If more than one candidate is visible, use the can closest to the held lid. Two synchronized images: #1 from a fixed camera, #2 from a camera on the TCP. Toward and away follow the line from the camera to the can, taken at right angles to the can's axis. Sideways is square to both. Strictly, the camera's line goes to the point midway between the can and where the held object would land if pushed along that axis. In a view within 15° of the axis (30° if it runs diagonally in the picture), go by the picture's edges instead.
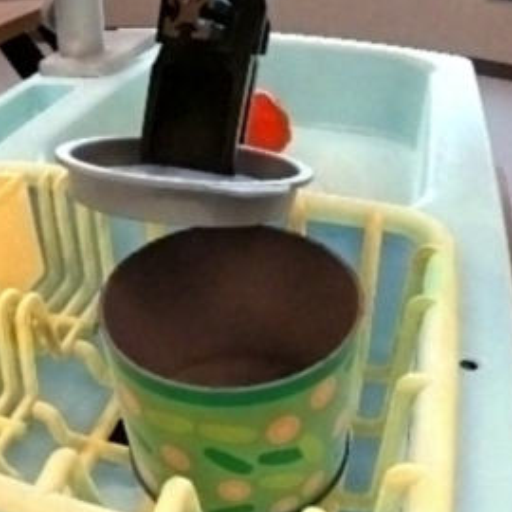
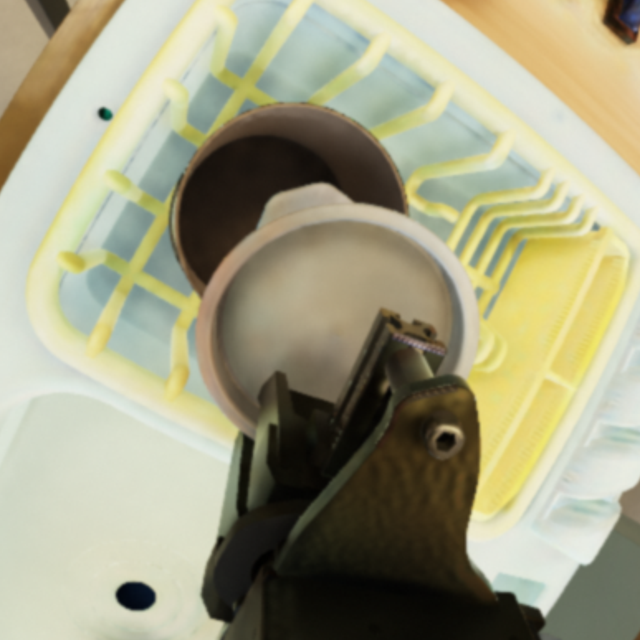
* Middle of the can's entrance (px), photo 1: (229, 293)
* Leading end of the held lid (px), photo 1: (181, 194)
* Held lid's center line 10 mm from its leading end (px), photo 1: (185, 156)
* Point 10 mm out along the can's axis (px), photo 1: (228, 258)
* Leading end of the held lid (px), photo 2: (336, 328)
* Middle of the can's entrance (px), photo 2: (297, 222)
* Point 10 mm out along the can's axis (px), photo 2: (306, 223)
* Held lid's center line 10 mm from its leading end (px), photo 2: (340, 346)
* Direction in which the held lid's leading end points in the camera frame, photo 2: [-0.07, -0.26, 0.96]
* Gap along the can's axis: 14.2 mm
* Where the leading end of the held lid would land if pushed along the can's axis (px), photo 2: (320, 318)
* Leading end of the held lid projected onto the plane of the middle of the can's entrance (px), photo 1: (184, 241)
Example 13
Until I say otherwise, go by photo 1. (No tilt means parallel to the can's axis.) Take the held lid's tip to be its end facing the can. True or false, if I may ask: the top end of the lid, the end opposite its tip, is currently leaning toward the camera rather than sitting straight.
False
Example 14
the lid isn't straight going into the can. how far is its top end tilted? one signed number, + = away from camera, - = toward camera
+15°
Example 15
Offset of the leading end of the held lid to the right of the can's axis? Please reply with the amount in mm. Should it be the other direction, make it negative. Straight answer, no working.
-10.4
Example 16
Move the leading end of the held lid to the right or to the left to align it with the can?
Right
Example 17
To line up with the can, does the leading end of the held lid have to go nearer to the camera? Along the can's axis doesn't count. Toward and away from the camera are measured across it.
Yes
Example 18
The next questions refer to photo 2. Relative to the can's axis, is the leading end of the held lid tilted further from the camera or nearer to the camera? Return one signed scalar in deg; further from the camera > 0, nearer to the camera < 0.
6
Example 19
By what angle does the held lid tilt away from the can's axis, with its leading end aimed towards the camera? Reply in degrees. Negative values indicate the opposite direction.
-6
